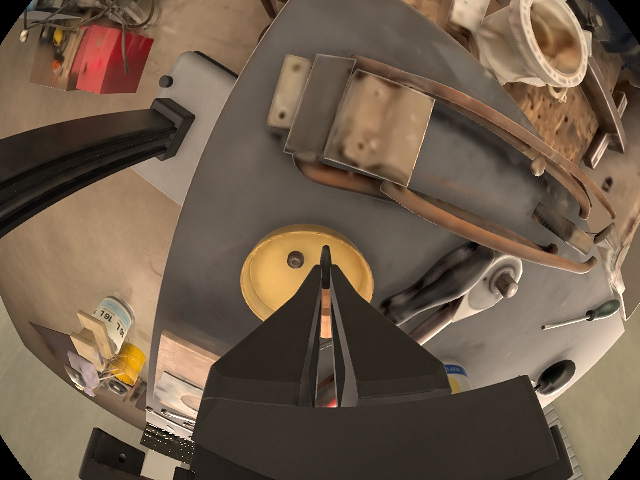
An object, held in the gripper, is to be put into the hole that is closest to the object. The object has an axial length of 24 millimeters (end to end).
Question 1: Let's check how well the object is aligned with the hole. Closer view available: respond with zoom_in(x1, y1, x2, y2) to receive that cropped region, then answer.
zoom_in(260, 230, 370, 340)
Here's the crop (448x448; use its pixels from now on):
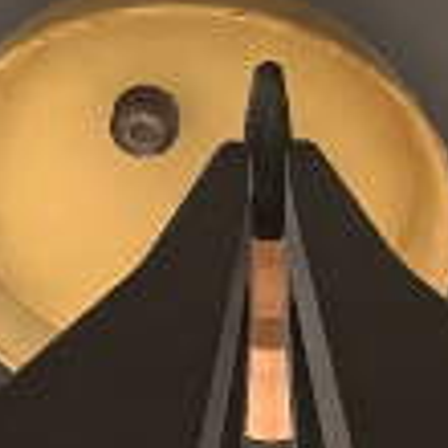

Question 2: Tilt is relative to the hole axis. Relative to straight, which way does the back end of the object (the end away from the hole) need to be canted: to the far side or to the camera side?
Camera side

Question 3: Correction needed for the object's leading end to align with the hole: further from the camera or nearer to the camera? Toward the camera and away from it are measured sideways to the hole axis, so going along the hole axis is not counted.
further

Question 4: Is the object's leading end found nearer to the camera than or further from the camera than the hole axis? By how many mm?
3.9 mm nearer

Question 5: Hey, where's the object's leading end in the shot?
(267, 228)

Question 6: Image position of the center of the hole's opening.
(270, 291)

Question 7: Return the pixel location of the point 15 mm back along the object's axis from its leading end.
(267, 133)

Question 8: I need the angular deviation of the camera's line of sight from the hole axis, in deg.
34

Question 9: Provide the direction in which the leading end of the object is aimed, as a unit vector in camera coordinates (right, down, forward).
[0.02, 0.80, 0.60]

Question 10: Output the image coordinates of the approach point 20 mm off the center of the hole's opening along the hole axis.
(269, 196)

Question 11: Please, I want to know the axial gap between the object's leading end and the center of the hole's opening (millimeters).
18.8

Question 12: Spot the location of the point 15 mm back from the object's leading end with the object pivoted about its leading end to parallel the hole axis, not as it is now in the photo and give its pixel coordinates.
(266, 141)

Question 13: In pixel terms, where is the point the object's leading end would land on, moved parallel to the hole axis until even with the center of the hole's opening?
(268, 316)

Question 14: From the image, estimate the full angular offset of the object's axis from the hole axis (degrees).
5
